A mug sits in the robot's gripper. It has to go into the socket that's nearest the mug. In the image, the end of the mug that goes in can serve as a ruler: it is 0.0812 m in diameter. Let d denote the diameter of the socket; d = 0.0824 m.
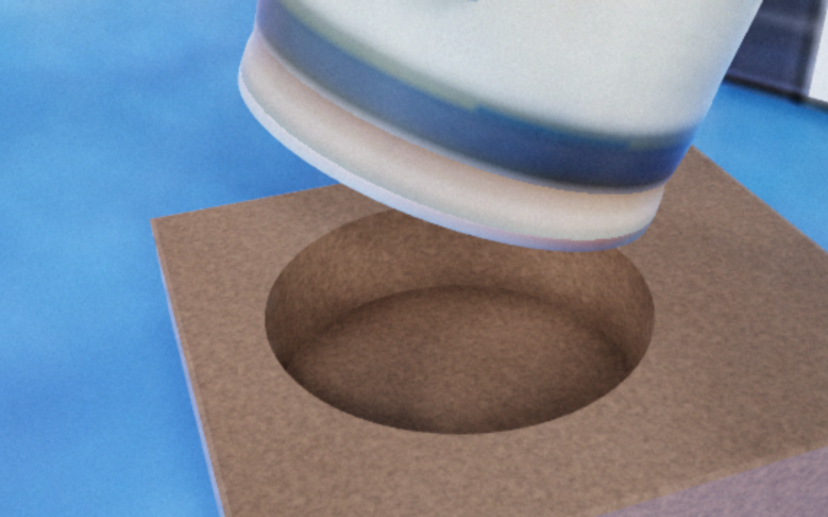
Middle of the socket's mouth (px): (459, 299)
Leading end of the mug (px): (451, 134)
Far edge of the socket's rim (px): (458, 201)
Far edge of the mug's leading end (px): (446, 67)
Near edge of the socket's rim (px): (460, 434)
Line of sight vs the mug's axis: 70 degrees
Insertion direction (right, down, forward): [0.01, 0.82, 0.58]
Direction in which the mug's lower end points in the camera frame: [-0.32, 0.82, 0.47]
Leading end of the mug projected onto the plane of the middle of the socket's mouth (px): (452, 310)
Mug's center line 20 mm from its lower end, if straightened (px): (450, 31)
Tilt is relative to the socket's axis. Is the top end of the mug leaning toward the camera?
No
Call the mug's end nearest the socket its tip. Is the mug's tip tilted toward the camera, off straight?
Yes.
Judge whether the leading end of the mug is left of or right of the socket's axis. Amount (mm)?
Left, 1.5 mm
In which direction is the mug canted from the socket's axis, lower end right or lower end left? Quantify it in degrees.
Left, 20 degrees
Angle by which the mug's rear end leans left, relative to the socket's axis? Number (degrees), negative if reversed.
-20
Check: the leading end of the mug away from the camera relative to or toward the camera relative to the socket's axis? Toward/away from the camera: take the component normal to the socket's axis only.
Toward
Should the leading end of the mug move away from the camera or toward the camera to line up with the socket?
Away
